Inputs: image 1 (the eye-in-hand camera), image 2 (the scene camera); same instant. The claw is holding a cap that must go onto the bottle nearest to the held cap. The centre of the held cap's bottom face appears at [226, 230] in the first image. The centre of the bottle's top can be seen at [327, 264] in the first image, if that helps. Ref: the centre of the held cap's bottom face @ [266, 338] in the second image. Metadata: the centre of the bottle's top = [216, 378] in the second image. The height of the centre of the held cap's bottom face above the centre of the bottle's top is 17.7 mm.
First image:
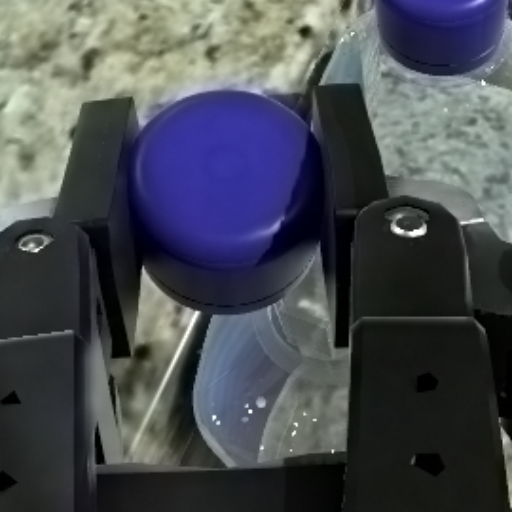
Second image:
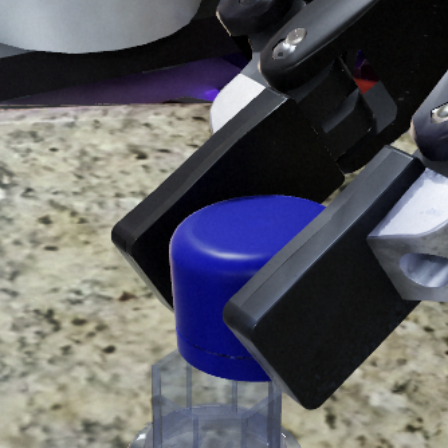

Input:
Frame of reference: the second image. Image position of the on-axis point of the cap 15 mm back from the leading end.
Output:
[260, 255]

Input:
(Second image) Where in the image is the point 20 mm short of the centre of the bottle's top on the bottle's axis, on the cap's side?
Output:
[218, 283]

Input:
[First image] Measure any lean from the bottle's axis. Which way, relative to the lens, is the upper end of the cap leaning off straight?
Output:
Toward the lens

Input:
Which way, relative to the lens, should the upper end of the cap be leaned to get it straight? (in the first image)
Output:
Away from the lens

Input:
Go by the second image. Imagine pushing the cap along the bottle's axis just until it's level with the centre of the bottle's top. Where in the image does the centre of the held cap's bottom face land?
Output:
[263, 424]

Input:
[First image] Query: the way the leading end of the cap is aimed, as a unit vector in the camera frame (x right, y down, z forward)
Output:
[0.04, 0.45, 0.89]

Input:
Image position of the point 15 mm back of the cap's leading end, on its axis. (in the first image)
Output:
[225, 183]

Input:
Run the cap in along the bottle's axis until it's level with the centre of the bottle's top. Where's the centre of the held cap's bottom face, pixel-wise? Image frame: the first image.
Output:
[245, 274]

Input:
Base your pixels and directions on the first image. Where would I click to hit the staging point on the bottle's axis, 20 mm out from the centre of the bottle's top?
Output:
[317, 212]

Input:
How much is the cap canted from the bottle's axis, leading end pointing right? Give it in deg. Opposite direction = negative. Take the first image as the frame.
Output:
-10

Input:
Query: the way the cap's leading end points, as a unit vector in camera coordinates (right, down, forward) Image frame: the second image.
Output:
[0.08, 0.93, 0.35]

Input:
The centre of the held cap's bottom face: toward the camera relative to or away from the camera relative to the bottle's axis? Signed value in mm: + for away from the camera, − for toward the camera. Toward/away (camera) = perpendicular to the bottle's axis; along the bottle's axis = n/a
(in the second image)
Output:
-12

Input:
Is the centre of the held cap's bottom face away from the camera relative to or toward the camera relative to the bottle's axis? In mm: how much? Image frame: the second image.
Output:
Toward, 12 mm
